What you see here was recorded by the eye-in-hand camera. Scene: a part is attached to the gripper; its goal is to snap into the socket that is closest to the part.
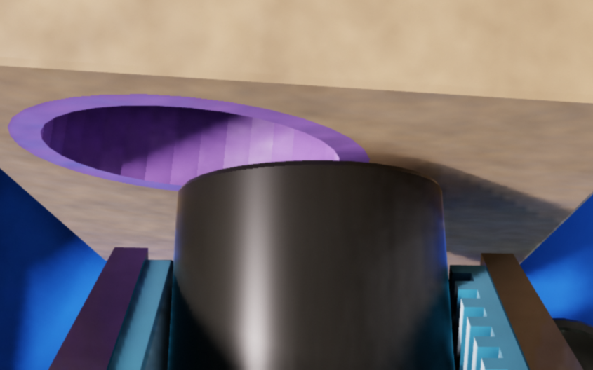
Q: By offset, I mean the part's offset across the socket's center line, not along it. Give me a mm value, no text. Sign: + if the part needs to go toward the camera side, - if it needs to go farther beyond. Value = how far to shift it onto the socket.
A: 4
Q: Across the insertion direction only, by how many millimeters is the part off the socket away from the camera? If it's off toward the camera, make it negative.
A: +4 mm
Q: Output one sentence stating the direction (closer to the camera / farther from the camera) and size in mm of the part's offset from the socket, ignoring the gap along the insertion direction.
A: The part is 4 mm farther from the camera.
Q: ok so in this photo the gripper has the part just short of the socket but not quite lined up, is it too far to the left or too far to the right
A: too far to the right
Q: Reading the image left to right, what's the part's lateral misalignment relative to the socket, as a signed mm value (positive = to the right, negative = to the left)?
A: +13 mm
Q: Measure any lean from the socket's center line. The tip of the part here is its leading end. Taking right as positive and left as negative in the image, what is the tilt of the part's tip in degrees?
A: -4.7°
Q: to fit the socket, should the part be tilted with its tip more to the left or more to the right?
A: right
